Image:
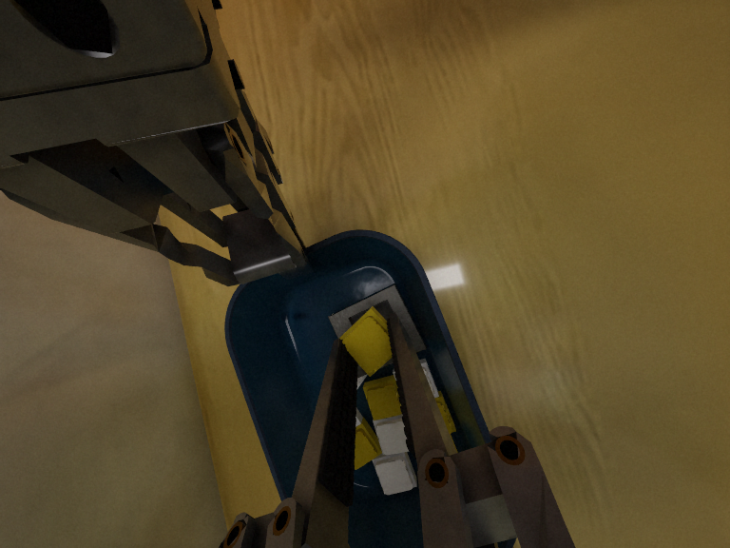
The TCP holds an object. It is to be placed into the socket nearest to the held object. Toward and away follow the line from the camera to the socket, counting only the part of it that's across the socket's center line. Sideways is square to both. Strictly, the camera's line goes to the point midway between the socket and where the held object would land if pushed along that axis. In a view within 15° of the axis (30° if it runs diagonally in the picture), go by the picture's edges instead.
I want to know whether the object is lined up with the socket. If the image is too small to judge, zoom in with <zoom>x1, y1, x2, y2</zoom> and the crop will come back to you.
<zoom>310, 270, 430, 390</zoom>
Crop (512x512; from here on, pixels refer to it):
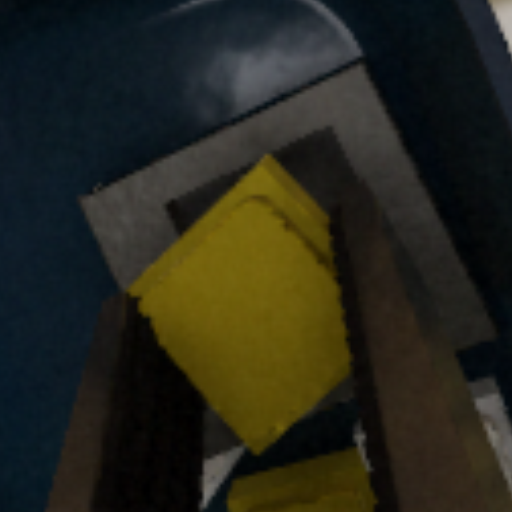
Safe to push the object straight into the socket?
Not yet. Turn the object 18° clockwise, as seen from its tail end. Then slide it straight in.
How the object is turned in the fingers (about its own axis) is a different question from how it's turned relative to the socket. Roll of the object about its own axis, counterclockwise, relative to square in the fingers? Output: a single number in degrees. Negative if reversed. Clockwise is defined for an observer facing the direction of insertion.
17
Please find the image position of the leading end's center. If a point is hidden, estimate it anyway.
[267, 290]
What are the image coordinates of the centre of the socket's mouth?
[287, 251]
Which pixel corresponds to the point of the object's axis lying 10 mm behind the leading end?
[257, 311]
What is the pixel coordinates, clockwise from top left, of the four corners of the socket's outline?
[163, 204], [329, 124], [417, 300], [245, 375]
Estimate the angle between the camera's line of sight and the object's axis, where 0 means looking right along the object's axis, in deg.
20
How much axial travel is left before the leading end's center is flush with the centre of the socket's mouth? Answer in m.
Unclear at this size: about 0.0260 to 0.0450 m. A closer look would help.
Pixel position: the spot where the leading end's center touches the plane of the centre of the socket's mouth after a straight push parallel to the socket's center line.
[289, 242]
